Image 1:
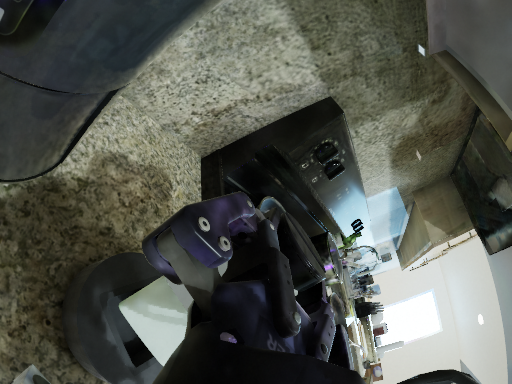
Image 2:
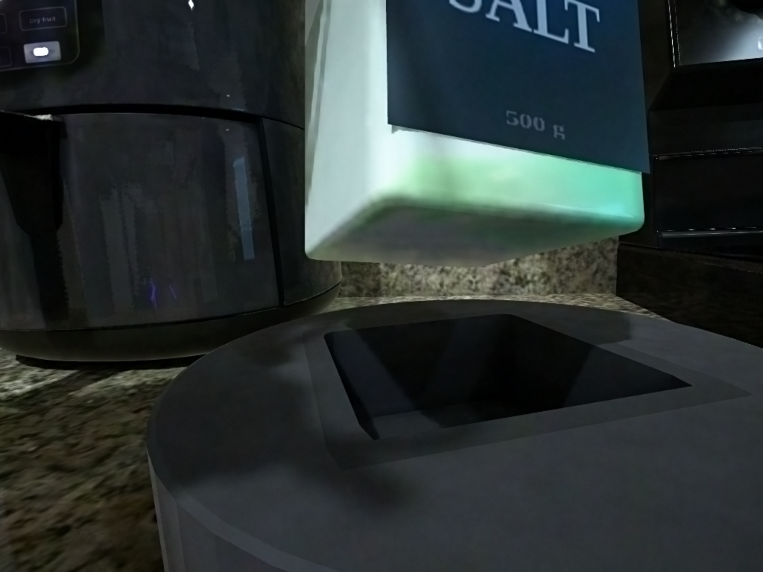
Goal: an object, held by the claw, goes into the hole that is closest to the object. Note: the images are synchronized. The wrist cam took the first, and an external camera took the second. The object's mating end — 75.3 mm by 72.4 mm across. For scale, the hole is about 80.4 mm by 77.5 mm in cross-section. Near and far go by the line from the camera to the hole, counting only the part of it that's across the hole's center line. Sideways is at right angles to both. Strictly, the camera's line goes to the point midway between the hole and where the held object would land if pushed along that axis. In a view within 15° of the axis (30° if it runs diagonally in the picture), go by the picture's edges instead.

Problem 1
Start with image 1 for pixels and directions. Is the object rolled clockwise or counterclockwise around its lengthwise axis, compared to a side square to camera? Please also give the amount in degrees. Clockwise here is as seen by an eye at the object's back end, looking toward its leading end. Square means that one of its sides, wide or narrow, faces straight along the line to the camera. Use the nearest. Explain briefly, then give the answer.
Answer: Across its leading end, its midline runs from (139, 291) to (181, 348)
Square to the camera, that would run from (144, 289) to (176, 351)
So it's rolled about 12° counterclockwise
=> 12° counterclockwise

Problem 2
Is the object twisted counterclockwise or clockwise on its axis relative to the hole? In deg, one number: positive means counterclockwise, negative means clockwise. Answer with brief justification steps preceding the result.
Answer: Across its leading end, its midline runs from (139, 291) to (181, 348)
Matched to the hole, that would run from (142, 289) to (178, 350)
So it's rolled about 8° counterclockwise
=> 8

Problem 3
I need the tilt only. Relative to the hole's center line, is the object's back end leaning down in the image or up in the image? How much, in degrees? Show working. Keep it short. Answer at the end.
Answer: Leading end at (159, 320)
50 mm back along its center line: (191, 306)
If it were straight, that would be at (194, 319)
The difference has a component of 13.5 px up in the image
At about 1.07 px/mm, that's 13.5 / 1.07 = 12.6 mm
Its back end leans asin(12.6 / 50) = 15° that way, so its leading end points down in the image
=> 15° up

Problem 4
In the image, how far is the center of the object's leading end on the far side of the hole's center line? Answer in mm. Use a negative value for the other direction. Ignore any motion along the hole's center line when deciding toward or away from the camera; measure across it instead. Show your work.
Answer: Image 1: leading end at (159, 320), hole at (145, 323)
Image 2: leading end at (447, 247), hole at (464, 352)
Let g be the gap along the axis, d the offset away from image 1's camera, and s the offset downward in image 1
s ≈ -2.5 mm
In image 1 it looks 14.7 mm out along the axis: 0.58 g + 0.81 d + 0.01 s = 14.7
In image 2 it looks 30.6 mm out along the axis: 0.95 g + 0.02 d - 0.32 s = 30.6
Solving: g = 31.5 mm, d = -4.3 mm
=> -4.3
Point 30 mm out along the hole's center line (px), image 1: (162, 323)
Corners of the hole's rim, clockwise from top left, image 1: (105, 299), (157, 281), (179, 339), (135, 368)
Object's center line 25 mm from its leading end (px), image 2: (445, 165)
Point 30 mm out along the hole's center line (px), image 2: (463, 252)
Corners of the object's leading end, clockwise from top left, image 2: (302, 260), (381, 199), (653, 229), (476, 268)
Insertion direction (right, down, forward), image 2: [0.05, 0.99, 0.16]
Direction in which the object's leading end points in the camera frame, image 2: [0.01, 1.00, -0.09]
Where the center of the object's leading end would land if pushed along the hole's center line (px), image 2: (449, 349)
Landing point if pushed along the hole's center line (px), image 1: (142, 320)
